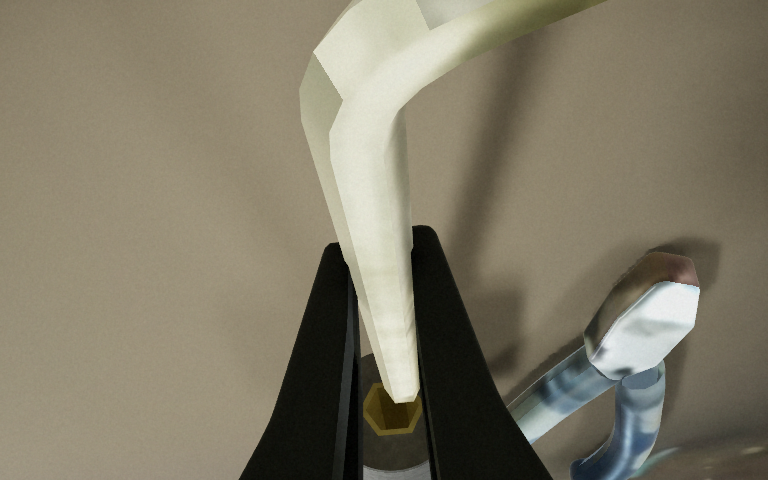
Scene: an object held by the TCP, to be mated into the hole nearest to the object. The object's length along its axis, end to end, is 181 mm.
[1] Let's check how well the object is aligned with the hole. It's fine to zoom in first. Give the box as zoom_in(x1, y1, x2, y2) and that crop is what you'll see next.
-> zoom_in(310, 280, 500, 470)
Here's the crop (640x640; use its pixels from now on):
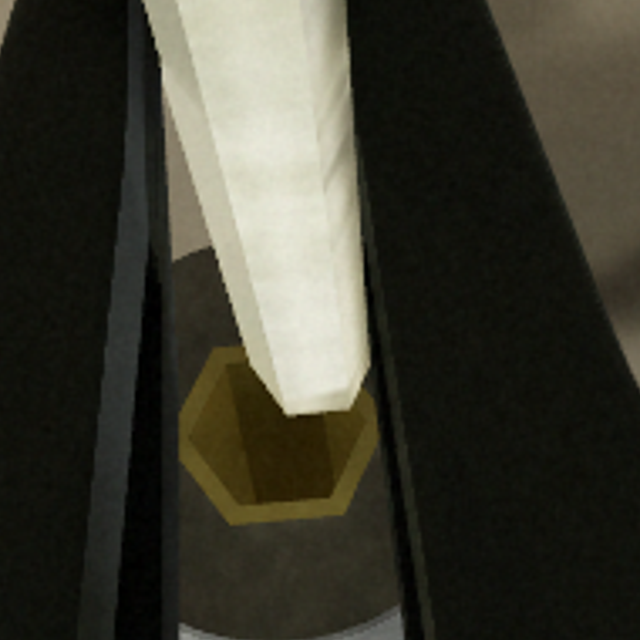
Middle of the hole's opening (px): (277, 429)
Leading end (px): (313, 357)
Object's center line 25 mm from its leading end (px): (303, 297)
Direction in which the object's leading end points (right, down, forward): [0.05, 0.32, 0.95]
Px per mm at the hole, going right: 12.9
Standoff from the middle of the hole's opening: 7 mm
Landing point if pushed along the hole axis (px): (319, 396)
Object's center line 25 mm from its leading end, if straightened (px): (288, 204)

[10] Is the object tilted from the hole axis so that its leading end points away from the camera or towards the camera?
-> Away

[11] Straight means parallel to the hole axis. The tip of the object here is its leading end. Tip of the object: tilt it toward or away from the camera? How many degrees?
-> Toward, 16°

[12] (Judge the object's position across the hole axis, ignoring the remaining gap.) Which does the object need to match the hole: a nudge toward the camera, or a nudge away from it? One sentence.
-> It needs a nudge toward the camera.

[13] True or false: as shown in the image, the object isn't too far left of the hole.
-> True

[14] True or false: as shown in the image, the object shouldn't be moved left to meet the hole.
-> False
